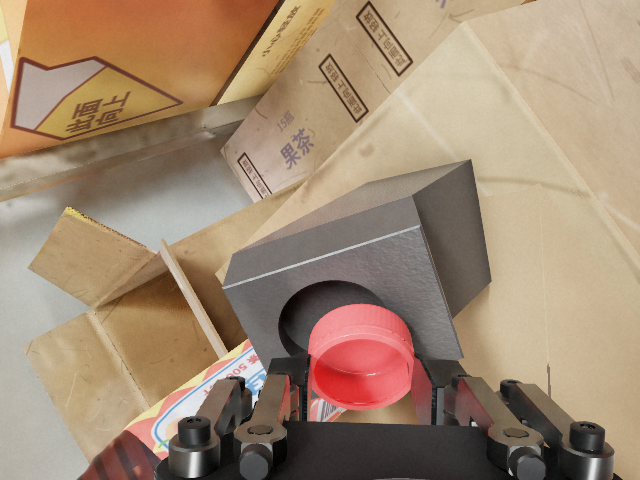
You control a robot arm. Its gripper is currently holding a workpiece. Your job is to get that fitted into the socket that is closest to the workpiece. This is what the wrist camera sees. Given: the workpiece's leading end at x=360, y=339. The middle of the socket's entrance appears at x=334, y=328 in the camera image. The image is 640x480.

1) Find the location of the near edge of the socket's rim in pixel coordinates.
x=332, y=280
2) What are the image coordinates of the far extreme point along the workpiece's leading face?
x=360, y=374
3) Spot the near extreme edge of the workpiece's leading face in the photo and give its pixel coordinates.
x=359, y=301
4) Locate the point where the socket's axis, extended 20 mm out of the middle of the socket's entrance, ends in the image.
x=334, y=361
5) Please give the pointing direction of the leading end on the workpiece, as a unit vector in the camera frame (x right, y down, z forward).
[0.02, -0.56, 0.83]
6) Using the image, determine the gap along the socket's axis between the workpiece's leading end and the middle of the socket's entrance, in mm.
3.7 mm
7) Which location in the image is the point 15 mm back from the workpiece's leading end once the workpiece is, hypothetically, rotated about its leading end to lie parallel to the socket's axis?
x=361, y=364
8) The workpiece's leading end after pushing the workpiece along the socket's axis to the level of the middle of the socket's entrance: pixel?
x=359, y=334
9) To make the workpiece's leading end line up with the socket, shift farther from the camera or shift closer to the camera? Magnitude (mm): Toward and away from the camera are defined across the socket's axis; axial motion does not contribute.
closer, 2.8 mm
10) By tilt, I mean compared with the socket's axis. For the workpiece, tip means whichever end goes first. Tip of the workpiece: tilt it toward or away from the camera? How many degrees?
Away, 7.2°
